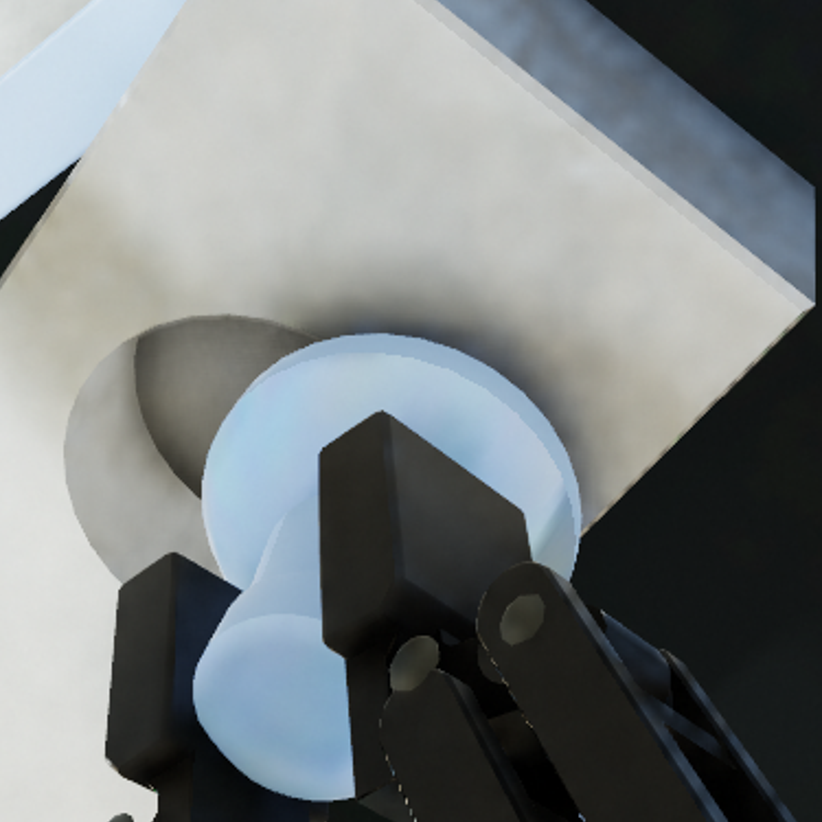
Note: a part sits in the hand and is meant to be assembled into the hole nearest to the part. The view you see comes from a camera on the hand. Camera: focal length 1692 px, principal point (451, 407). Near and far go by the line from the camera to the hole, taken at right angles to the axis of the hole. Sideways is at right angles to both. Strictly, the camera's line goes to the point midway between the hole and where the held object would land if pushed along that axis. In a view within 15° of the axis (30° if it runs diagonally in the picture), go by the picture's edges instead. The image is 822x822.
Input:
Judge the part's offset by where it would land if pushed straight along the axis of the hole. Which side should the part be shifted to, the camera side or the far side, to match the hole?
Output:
The far side, 6 mm.
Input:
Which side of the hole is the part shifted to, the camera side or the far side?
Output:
The camera side, 6 mm.
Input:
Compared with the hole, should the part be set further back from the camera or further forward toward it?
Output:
Further back
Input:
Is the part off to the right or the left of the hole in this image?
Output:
The right
